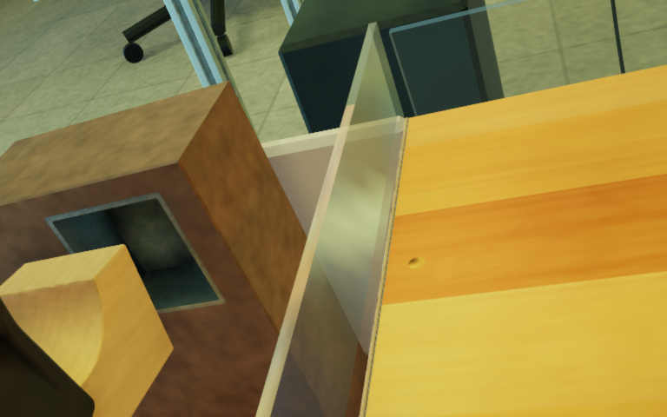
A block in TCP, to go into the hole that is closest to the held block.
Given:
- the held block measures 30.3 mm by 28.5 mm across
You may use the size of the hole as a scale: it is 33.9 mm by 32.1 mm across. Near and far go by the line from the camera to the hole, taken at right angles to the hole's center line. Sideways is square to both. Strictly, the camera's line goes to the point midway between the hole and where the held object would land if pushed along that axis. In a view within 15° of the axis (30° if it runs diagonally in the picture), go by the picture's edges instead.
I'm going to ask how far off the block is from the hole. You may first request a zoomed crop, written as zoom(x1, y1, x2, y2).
zoom(0, 47, 370, 417)
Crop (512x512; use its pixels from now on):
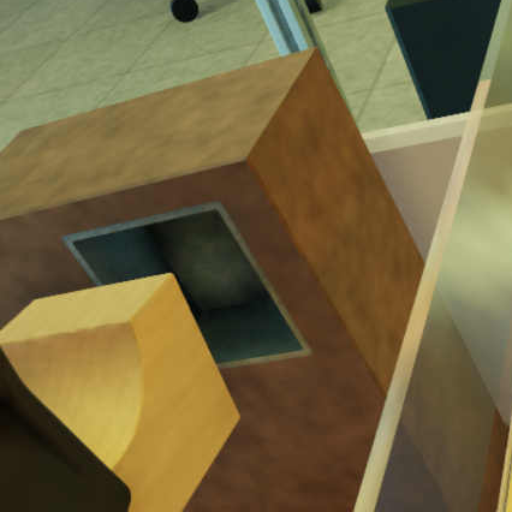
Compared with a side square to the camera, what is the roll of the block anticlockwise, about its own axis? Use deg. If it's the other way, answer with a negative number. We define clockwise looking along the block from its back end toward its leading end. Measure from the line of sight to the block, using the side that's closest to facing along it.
-33
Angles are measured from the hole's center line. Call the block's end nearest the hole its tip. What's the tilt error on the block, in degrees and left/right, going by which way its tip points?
6° right
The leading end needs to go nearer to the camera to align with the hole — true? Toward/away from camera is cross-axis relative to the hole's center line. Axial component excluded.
yes
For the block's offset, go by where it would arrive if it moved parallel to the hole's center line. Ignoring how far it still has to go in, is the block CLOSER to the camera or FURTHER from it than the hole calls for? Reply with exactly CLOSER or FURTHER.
FURTHER
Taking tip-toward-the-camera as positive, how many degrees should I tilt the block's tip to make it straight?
9 degrees
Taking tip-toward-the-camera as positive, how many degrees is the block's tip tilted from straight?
-9 degrees
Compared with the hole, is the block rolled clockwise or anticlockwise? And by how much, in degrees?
2 deg clockwise
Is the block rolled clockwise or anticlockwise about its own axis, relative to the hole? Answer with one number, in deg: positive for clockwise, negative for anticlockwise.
2
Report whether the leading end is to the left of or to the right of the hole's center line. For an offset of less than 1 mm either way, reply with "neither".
left
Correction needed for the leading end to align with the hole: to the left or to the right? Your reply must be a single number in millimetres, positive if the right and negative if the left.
2
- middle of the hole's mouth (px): (189, 296)
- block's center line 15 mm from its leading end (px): (95, 410)
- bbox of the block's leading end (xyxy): [33, 270, 242, 436]
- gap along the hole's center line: 15 mm
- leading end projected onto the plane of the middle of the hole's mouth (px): (172, 303)
